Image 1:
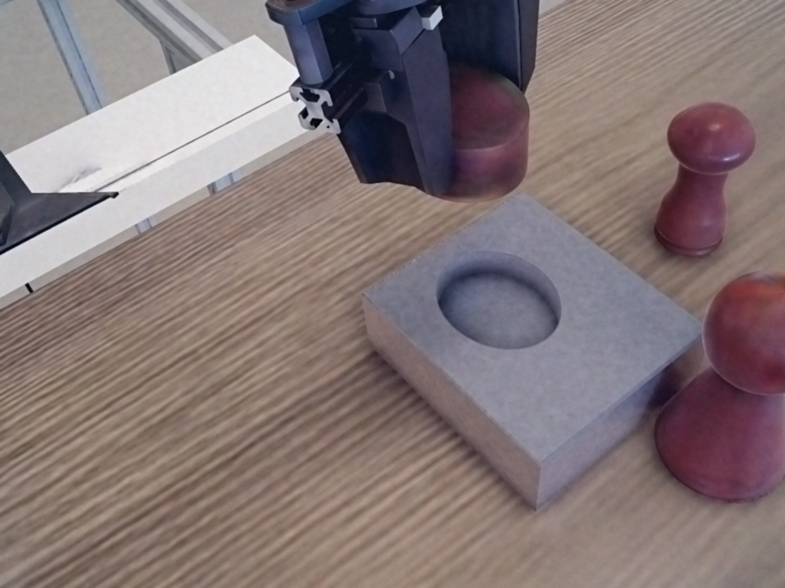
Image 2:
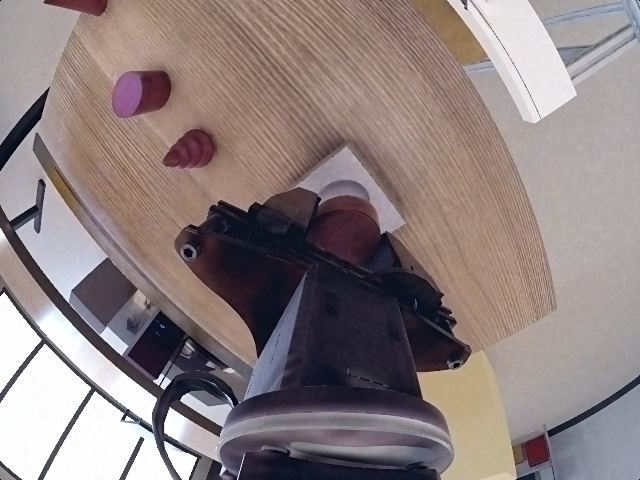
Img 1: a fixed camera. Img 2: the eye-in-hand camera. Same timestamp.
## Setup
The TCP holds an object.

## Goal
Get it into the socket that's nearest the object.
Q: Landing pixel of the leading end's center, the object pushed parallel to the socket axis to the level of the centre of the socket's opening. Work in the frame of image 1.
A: (462, 287)

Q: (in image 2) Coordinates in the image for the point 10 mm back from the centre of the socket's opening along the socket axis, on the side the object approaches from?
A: (339, 211)

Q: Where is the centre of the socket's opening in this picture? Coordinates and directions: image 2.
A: (341, 205)

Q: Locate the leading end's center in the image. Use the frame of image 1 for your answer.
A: (458, 157)

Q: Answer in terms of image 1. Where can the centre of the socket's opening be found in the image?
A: (497, 297)

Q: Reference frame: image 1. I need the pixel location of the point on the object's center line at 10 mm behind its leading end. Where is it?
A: (458, 128)

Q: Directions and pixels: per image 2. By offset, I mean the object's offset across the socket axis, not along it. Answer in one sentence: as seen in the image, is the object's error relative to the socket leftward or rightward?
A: Its error is rightward.

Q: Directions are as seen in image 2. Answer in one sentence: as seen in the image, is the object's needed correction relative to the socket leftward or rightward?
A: Its needed correction is leftward.

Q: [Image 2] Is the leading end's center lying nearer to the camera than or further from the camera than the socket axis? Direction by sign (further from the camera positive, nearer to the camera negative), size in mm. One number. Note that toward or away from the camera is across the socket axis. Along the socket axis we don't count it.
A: -11.8

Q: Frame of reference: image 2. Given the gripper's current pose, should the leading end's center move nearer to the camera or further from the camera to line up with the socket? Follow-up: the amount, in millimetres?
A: 11.8 mm further

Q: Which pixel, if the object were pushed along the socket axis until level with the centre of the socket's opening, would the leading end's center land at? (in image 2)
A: (348, 191)

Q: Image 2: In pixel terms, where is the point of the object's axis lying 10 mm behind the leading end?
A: (340, 236)

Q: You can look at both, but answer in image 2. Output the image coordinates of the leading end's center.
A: (341, 227)

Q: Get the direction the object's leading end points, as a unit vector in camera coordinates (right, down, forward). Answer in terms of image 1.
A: [0.07, 0.65, 0.75]

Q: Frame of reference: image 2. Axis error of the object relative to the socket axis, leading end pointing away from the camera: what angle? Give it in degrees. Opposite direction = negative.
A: 0

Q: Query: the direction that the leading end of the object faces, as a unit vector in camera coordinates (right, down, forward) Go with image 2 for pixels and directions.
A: [0.13, -0.51, 0.85]

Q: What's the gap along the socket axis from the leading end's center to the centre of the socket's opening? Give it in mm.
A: 55.0 mm
